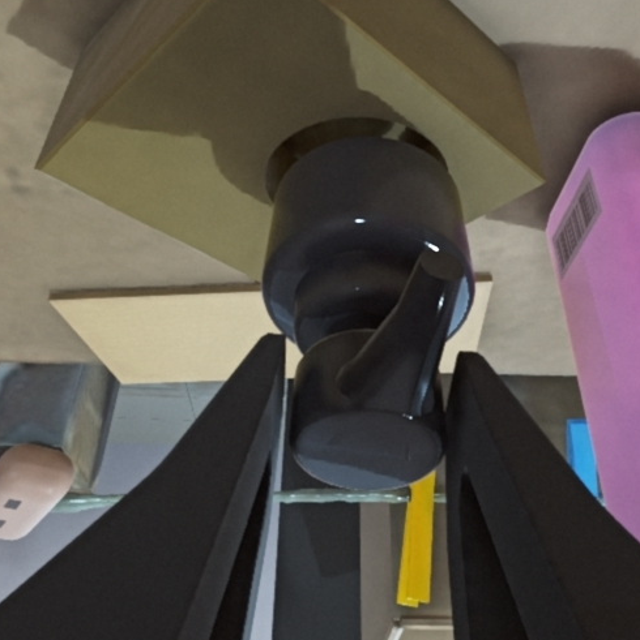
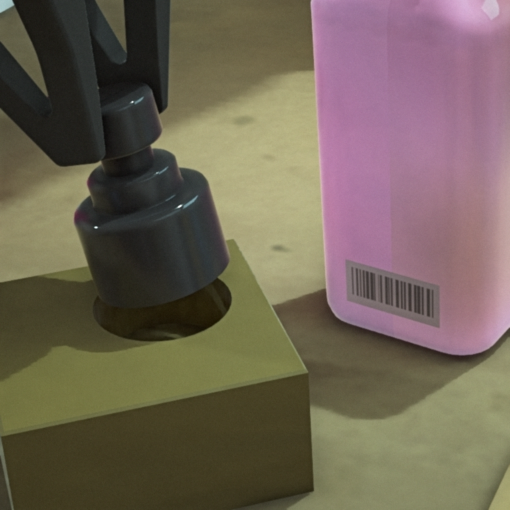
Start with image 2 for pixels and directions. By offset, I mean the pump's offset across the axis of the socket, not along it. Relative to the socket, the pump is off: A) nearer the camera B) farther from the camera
B

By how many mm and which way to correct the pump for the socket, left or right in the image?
1 mm left

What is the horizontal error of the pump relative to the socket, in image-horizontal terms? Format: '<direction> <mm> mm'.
right 1 mm

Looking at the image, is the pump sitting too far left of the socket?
No

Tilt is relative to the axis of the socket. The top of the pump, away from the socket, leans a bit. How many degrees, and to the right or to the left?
10.6° to the left

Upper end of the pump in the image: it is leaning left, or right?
left

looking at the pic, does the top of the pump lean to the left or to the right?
left

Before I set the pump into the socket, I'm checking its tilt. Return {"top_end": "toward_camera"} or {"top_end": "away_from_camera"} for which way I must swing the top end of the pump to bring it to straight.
{"top_end": "toward_camera"}

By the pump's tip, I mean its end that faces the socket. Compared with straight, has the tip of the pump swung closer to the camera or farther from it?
closer

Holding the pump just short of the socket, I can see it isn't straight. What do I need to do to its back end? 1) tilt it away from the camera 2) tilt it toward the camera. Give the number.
2
